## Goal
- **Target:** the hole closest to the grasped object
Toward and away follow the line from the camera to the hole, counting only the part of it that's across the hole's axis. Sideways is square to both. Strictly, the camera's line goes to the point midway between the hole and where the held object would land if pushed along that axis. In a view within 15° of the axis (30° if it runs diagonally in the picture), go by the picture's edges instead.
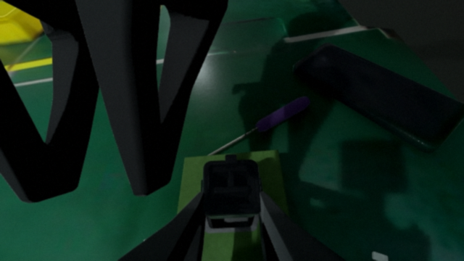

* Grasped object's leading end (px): (230, 195)
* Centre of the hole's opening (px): (230, 205)
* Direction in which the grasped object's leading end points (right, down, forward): [-0.03, 0.50, 0.86]
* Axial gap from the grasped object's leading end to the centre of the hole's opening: 22.0 mm
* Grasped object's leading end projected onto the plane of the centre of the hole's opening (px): (235, 206)
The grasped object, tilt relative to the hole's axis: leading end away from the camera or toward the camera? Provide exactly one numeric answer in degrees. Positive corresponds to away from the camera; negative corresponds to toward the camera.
9.5
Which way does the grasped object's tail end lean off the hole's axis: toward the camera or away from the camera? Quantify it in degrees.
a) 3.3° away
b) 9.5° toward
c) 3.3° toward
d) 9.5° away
b
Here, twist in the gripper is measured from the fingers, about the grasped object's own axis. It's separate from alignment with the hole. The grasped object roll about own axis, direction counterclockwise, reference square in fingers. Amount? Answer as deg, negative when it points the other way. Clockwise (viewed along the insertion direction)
2.4
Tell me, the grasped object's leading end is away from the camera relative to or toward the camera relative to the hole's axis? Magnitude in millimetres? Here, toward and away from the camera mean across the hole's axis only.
1.9 mm toward
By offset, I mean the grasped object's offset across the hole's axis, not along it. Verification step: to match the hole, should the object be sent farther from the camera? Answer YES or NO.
YES
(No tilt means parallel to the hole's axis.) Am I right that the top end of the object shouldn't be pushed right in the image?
Yes
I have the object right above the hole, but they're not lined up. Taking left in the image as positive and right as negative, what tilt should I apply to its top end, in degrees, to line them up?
6.1°
